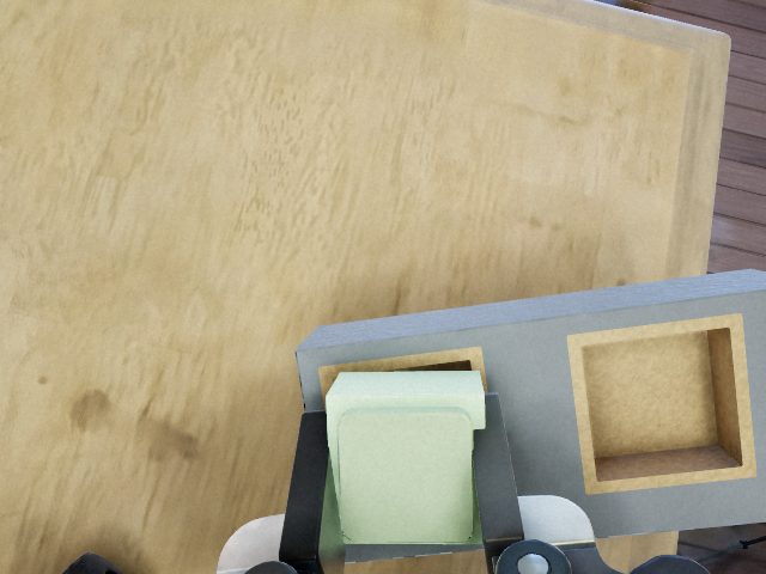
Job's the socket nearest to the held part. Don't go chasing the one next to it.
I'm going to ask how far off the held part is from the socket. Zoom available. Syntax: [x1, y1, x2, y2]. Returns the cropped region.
[250, 294, 530, 574]
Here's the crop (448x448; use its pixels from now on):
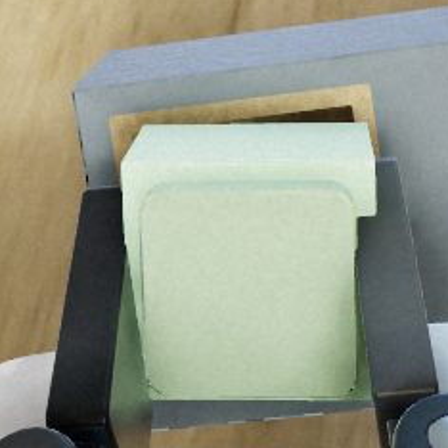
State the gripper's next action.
Twist the held part 6° counterclockwise, as seen from its rear end. Then push it straight in.
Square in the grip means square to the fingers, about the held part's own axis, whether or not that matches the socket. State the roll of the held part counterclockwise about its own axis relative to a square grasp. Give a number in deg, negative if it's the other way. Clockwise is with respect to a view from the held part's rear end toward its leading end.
-6
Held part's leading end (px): [257, 231]
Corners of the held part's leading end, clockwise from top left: [142, 124], [367, 121], [371, 336], [151, 336]
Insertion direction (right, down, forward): [0.08, -0.13, 0.99]
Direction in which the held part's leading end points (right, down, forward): [0.08, -0.12, 0.99]
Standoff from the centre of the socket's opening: 2.8 mm
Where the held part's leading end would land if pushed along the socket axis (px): [258, 224]
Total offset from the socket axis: 0.3 mm
